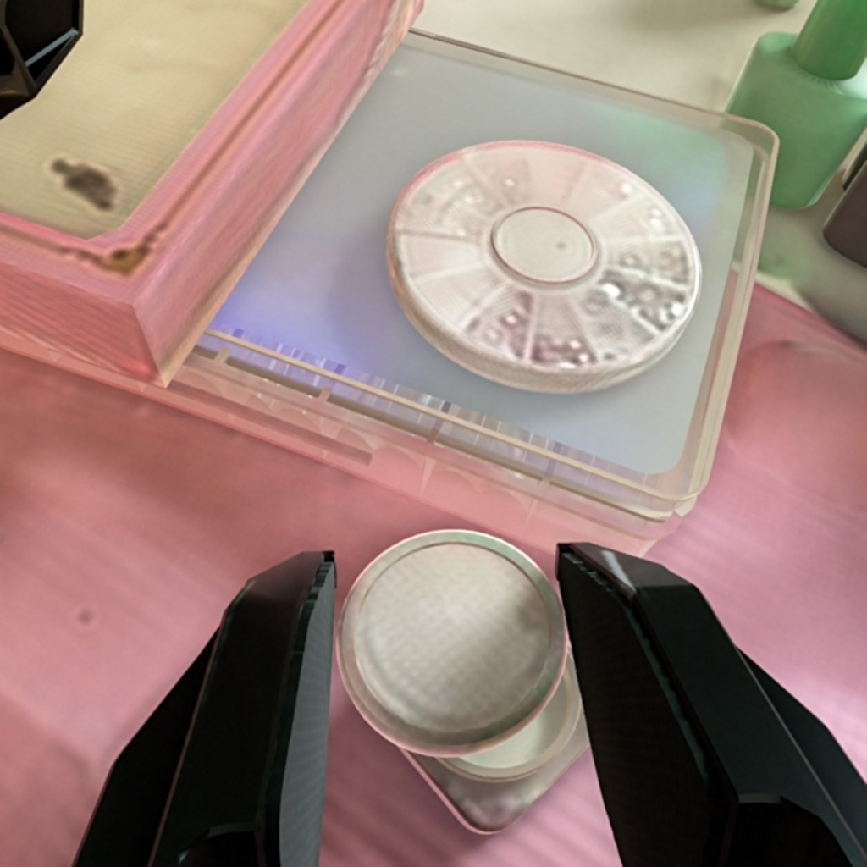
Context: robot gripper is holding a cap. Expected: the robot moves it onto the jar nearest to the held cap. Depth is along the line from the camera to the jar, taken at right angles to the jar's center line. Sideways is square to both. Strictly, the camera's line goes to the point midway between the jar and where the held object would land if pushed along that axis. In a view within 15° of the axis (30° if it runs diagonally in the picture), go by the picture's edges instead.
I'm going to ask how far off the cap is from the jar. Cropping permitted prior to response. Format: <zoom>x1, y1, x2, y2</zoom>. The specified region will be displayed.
<zoom>90, 327, 630, 867</zoom>
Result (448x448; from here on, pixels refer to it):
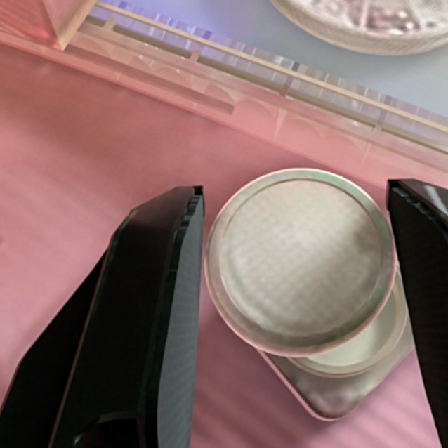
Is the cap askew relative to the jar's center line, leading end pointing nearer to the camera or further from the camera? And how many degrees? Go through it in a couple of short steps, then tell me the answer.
If it were straight, the cap would be seen about 16° from end-on
It's seen about 15° from end-on
Its rear end leans 16 - 15 = 1° nearer to the camera, so its leading end points further from the camera
=> 1 deg further
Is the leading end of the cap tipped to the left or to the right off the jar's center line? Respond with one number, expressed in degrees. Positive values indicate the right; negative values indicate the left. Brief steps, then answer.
Leading end at (299, 263)
10 mm back along its center line: (303, 246)
If it were straight, that would be at (305, 245)
The difference has a component of 1.8 px to the left
At about 6.47 px/mm, that's 1.8 / 6.47 = 0.3 mm
Its rear end leans asin(0.3 / 10) = 2° that way, so its leading end points to the right
=> 2
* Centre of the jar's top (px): (337, 299)
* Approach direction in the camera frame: [-0.08, 0.52, 0.85]
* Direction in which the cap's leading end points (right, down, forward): [-0.04, 0.51, 0.86]
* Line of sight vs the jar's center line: 15 deg
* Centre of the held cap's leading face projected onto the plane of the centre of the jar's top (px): (294, 278)
